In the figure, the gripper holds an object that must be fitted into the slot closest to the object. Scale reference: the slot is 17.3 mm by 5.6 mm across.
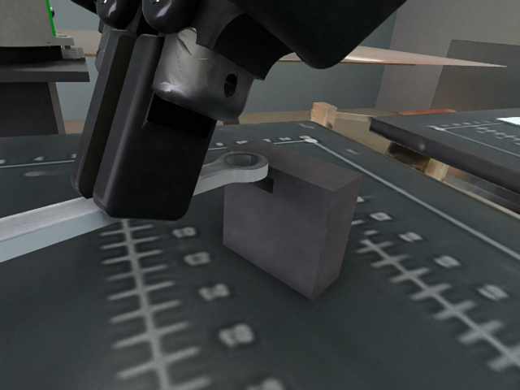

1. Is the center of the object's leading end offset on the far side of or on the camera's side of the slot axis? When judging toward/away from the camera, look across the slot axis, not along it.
Camera's side
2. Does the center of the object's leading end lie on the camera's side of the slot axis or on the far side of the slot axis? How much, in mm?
7.8 mm to the camera's side
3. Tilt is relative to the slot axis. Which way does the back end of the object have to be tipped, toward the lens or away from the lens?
Toward the lens
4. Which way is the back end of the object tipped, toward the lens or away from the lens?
Away from the lens
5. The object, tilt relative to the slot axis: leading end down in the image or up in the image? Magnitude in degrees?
2° down
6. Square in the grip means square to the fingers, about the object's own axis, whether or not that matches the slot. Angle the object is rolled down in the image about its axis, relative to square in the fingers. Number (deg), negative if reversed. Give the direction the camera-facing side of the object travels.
1
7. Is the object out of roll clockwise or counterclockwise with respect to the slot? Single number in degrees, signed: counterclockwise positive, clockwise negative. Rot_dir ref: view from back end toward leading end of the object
1
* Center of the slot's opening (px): x=254, y=178
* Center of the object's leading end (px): x=260, y=160
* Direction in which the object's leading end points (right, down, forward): [0.70, -0.28, 0.66]
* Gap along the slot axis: 1.8 mm
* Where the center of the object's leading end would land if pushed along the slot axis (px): x=264, y=159
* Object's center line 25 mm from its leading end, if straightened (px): x=203, y=181
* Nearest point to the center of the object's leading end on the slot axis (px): x=250, y=179
